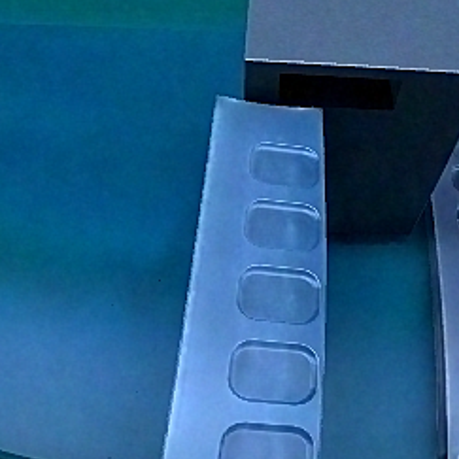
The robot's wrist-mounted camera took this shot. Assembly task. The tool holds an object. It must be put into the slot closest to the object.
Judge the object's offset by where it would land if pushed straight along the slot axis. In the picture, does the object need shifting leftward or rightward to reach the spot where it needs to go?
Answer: It needs shifting rightward.
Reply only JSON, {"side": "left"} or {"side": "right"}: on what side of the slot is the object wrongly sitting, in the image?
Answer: {"side": "left"}
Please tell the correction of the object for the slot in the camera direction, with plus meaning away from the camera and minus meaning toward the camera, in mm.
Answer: -8 mm
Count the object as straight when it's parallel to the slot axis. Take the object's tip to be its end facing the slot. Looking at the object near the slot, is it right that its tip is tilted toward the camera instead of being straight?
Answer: No
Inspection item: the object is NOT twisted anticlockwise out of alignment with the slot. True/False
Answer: True
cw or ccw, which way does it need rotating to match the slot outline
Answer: ccw
